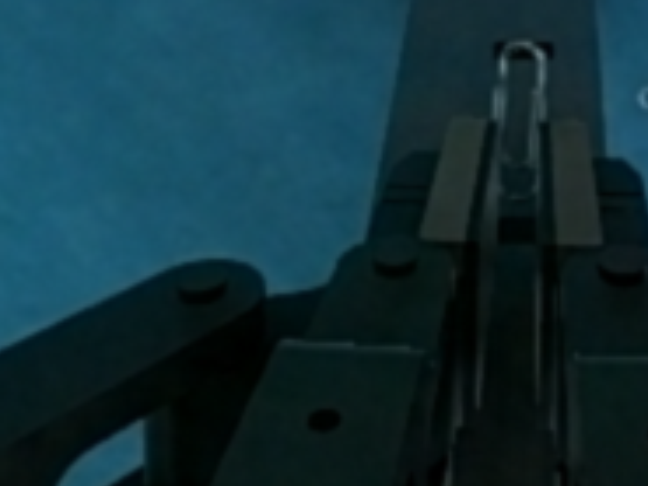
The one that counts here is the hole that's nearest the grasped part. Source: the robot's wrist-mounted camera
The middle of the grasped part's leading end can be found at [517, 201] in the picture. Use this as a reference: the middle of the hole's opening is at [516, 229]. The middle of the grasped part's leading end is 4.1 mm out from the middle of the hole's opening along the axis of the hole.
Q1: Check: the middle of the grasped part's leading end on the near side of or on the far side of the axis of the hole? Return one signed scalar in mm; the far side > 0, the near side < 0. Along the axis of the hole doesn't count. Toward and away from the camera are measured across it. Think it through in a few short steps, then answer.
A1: Leading end at [517, 201], hole at [516, 229]
Gap along the axis ≈ 4.1 mm
Pushed straight in, it lands at [517, 221]
Its miss has a component of 8.4 px to the far side
Scale that way ≈ 5.26 px/mm
Offset = 8.4 / 5.26 = 1.6 mm
Answer: 1.6

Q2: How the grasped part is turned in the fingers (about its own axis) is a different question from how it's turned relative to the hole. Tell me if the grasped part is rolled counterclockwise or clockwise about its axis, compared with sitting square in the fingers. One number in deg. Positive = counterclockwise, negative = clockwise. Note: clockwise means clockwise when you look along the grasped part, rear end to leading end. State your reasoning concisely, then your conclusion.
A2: Across its leading end, its midline runs from [498, 199] to [537, 204]
Square in the fingers, that would run from [497, 201] to [537, 202]
So it's rolled about 6° clockwise
Answer: -6

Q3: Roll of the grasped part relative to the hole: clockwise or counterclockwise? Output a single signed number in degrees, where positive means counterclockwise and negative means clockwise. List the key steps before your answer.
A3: Across its leading end, its midline runs from [498, 199] to [537, 204]
Matched to the hole, that would run from [497, 201] to [537, 202]
So it's rolled about 7° clockwise
Answer: -7

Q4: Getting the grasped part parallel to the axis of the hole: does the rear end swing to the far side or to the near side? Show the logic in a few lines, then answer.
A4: Leading end at [517, 201]
20 mm back along its center line: [519, 90]
If it were straight, that would be at [518, 98]
The difference has a component of 9.3 px to the far side
At about 4.84 px/mm, that's 9.3 / 4.84 = 1.9 mm
Its rear end leans asin(1.9 / 20) = 5° that way, so its leading end points to the near side
Answer: near side
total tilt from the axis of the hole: 6°
